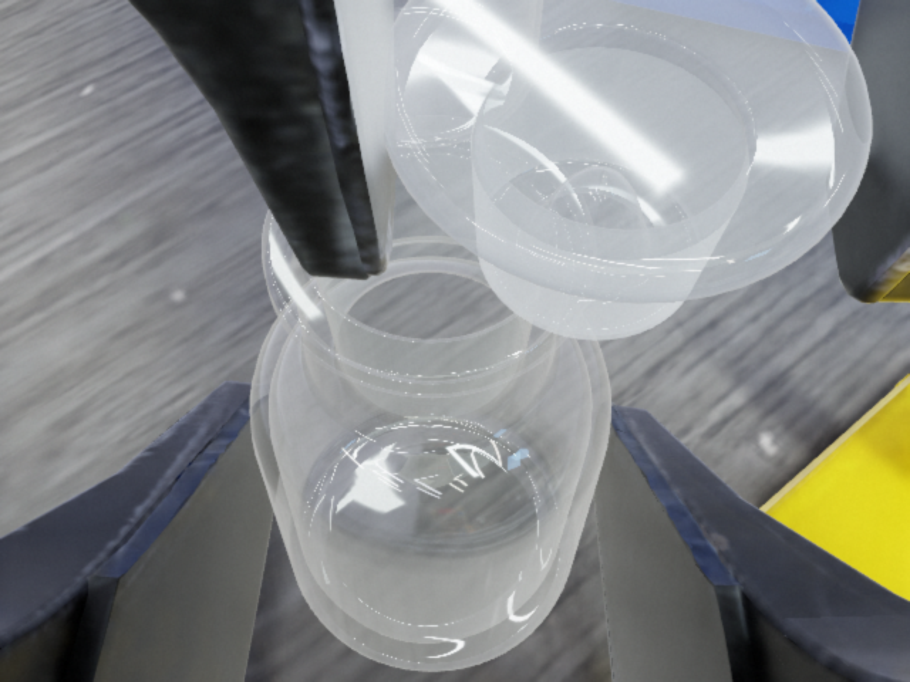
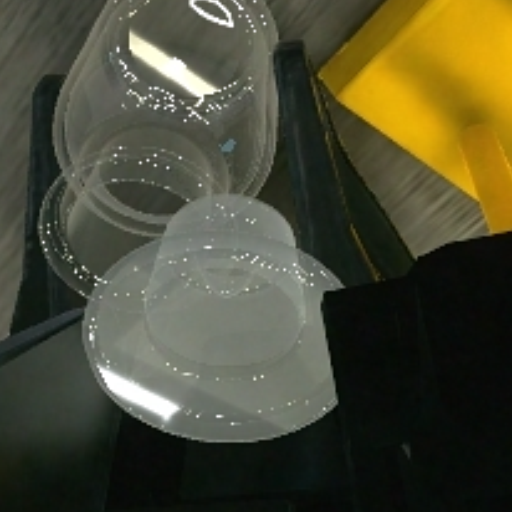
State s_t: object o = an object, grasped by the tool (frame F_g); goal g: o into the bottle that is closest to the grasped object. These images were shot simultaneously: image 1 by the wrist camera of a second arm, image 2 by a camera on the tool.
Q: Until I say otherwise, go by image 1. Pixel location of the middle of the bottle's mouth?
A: (428, 235)

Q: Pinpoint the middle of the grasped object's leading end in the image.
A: (587, 245)

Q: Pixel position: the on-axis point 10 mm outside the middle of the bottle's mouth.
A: (428, 166)

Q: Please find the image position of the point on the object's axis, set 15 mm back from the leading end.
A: (611, 138)

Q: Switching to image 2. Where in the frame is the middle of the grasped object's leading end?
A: (229, 247)

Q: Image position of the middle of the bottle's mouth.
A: (136, 242)

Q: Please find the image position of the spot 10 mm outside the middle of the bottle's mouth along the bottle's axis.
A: (125, 283)

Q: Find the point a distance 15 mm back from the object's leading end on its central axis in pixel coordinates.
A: (224, 315)

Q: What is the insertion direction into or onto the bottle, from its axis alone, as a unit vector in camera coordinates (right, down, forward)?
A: [0.07, -0.49, 0.87]

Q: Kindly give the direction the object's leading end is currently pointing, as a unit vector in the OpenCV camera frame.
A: [0.05, -0.50, 0.86]

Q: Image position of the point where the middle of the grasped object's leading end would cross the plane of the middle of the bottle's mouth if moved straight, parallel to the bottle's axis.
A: (229, 240)

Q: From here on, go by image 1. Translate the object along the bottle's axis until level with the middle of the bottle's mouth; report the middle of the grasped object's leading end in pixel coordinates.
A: (585, 255)

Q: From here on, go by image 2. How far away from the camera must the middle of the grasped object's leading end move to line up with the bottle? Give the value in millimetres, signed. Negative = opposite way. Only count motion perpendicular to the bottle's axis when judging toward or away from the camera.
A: 4

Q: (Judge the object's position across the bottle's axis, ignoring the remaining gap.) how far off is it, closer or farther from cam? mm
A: closer, 4 mm

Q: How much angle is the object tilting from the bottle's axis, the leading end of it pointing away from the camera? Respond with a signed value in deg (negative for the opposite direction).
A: -1

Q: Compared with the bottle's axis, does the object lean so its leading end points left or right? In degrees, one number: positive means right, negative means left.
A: -1

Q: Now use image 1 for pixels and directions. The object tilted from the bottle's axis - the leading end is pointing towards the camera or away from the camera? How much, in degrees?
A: 1° away
